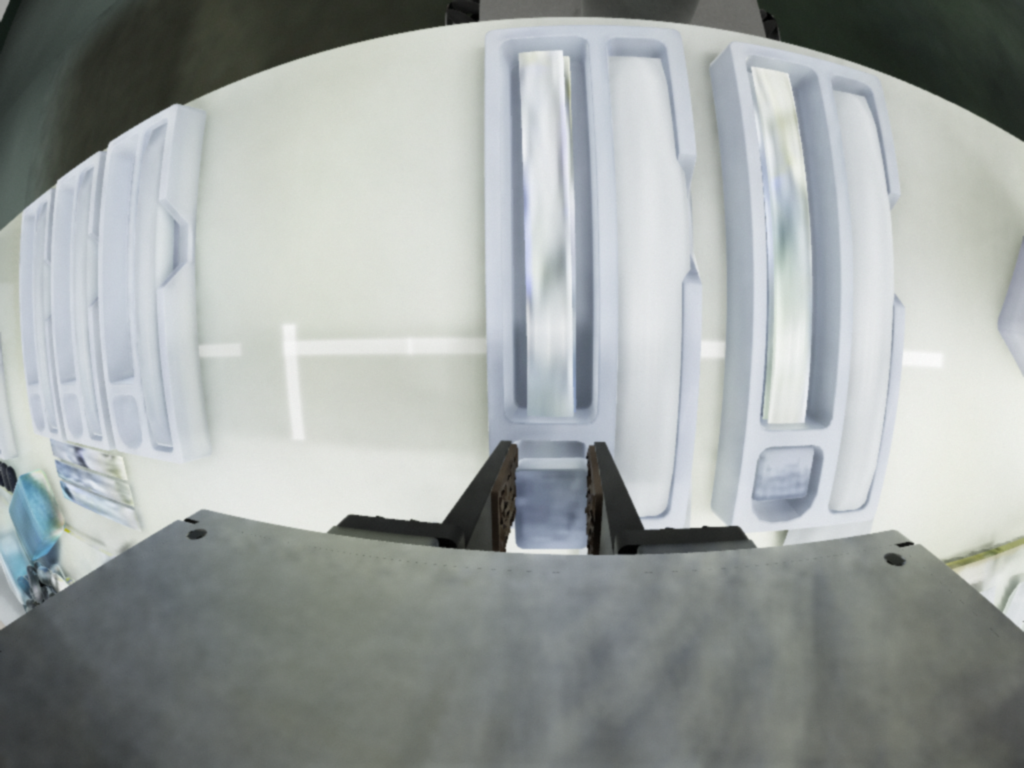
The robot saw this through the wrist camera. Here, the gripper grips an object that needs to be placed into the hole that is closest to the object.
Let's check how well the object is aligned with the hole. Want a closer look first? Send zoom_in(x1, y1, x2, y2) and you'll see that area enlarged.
zoom_in(470, 370, 680, 580)
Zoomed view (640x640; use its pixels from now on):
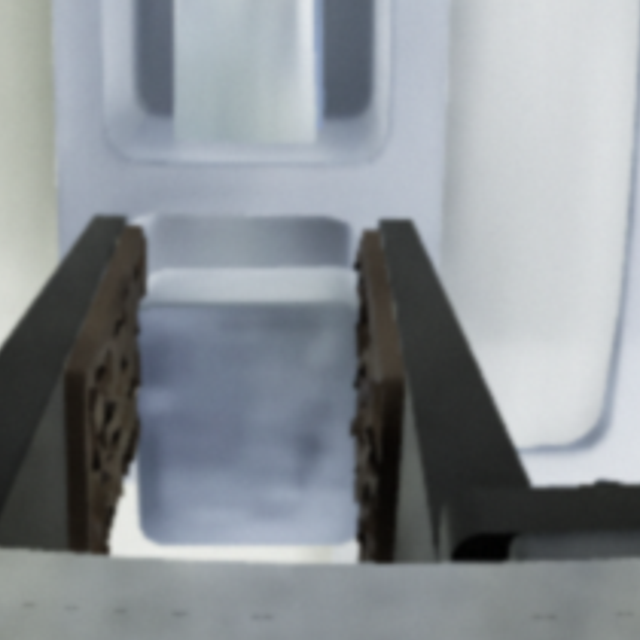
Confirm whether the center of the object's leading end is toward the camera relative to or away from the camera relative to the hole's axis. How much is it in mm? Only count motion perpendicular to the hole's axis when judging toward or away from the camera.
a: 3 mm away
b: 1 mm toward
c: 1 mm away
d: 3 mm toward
d
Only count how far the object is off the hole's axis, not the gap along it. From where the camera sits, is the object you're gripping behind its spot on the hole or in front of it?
In front
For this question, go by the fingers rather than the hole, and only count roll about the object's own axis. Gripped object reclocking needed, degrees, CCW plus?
-2°
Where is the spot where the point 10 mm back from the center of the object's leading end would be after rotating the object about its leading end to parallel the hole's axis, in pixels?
(250, 415)
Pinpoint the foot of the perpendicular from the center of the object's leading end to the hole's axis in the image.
(231, 397)
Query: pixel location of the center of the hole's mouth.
(241, 333)
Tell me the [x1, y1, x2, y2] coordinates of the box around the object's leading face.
[145, 263, 359, 490]
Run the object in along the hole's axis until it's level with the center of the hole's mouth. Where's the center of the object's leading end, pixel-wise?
(261, 318)
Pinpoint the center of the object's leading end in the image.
(254, 382)
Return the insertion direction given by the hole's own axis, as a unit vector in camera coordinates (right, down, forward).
[0.14, -0.18, 0.97]
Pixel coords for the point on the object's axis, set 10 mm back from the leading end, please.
(251, 410)
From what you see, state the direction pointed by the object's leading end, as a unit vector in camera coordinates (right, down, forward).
[0.13, -0.10, 0.99]
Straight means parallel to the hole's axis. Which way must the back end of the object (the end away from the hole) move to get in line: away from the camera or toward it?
Away from the camera
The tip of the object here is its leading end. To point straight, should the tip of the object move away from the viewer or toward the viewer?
toward
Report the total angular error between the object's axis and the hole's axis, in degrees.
4
